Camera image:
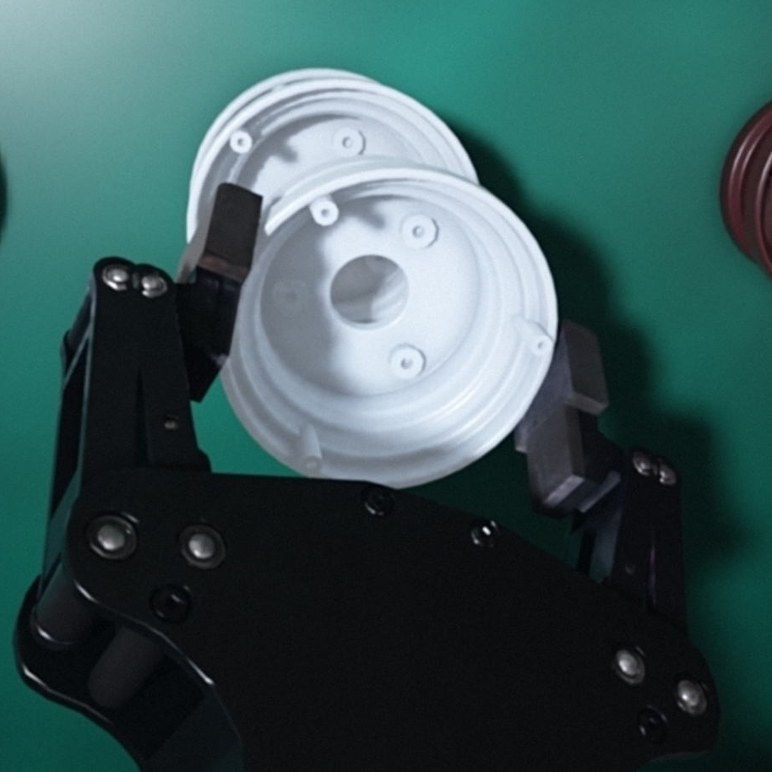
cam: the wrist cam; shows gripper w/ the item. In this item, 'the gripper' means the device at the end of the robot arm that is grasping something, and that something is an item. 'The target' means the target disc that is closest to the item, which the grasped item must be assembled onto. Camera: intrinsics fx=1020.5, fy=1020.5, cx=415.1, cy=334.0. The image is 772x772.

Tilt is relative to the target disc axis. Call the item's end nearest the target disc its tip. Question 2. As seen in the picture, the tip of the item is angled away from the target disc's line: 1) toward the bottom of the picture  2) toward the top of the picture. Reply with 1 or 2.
2

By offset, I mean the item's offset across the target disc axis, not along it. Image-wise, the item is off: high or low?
Low

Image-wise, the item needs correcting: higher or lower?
Higher

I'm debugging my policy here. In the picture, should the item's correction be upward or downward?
Upward

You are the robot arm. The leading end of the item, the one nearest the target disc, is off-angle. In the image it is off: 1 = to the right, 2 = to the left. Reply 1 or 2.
2

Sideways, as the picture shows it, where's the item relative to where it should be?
Too far right

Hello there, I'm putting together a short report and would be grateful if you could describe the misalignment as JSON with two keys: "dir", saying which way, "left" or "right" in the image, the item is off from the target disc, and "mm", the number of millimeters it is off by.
{"dir": "right", "mm": 4.5}
